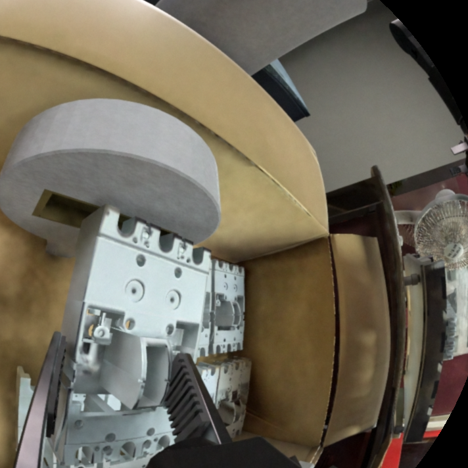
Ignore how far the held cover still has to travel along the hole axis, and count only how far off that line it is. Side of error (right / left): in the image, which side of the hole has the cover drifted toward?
Right

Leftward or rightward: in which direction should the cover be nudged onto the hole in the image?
Leftward

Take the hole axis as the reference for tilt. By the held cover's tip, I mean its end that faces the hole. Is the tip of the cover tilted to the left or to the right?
The tip is tilted to the right.

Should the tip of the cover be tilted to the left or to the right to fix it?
The tip should be tilted to the left.
